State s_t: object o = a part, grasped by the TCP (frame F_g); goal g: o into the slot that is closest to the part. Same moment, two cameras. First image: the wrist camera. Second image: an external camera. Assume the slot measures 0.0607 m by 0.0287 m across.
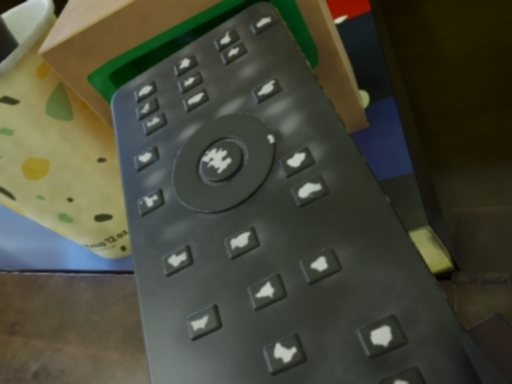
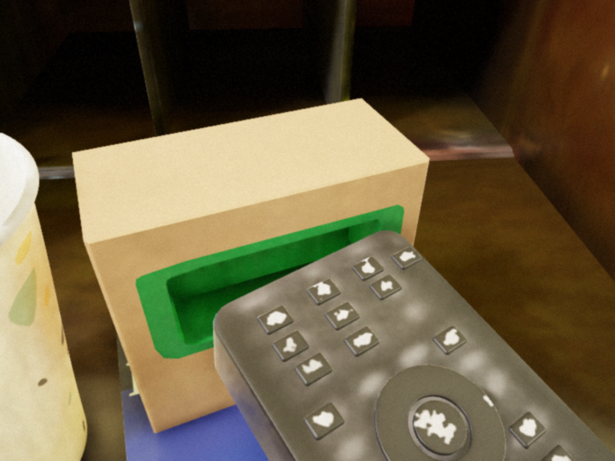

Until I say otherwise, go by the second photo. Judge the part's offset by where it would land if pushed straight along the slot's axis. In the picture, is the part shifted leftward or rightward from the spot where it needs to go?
It's shifted rightward.

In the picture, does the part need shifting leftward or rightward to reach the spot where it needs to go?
It needs shifting leftward.

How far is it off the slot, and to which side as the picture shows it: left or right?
4.0 mm to the right

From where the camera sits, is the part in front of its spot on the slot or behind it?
in front

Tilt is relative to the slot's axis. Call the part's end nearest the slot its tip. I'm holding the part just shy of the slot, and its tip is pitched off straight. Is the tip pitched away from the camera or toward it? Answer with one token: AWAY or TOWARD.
TOWARD

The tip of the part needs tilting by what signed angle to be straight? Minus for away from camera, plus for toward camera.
-15°

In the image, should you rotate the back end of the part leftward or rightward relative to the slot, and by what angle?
Leftward, 7°

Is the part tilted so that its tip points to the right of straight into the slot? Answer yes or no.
no

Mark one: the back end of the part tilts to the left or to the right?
right
